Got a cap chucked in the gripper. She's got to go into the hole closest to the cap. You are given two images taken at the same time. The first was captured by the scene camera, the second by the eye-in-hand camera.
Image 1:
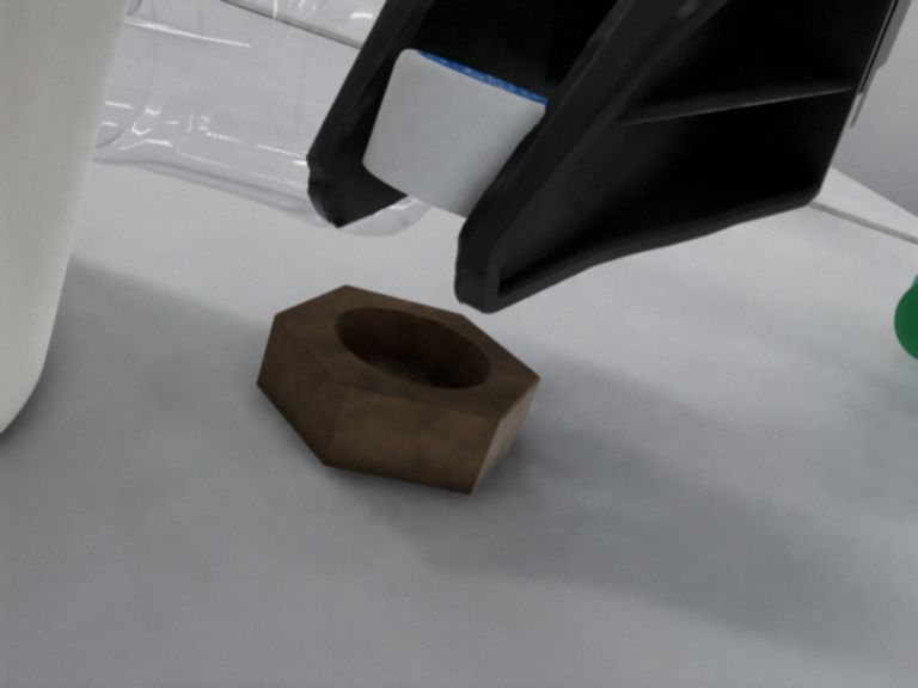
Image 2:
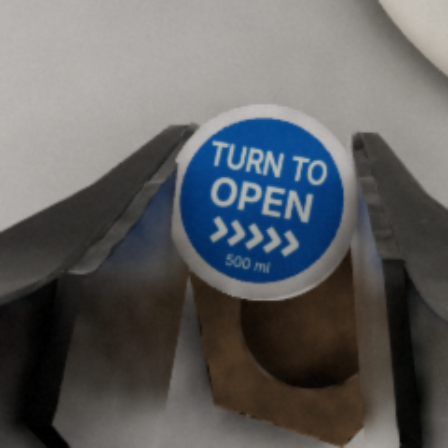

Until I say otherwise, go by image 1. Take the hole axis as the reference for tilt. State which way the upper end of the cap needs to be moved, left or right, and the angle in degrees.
Left, 2 degrees

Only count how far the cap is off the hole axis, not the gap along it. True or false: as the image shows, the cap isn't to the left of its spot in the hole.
False

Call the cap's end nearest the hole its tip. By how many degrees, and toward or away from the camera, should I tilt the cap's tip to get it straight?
3 degrees, away from the camera.

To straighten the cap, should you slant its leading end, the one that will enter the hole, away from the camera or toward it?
away

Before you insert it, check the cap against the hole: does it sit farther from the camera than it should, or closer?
Closer
